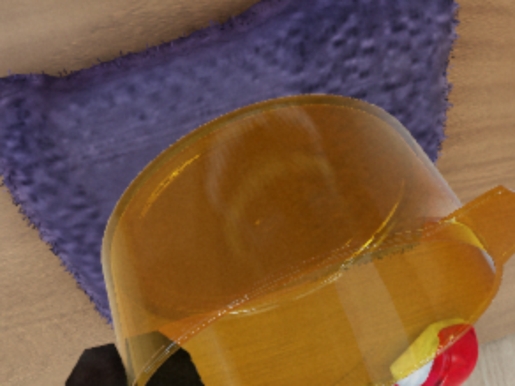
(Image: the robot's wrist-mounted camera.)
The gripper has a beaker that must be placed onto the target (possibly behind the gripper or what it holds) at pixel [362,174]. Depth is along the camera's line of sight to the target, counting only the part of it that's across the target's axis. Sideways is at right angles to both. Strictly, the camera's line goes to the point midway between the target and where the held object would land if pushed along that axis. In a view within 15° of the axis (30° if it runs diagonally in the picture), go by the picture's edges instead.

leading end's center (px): x=265, y=222
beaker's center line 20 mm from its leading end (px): x=295, y=290
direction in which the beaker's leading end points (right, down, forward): [-0.24, -0.83, 0.51]
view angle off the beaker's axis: 56 degrees
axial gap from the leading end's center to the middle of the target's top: 3.0 mm
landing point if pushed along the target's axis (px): x=260, y=213
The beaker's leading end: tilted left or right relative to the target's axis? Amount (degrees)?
1 degree right
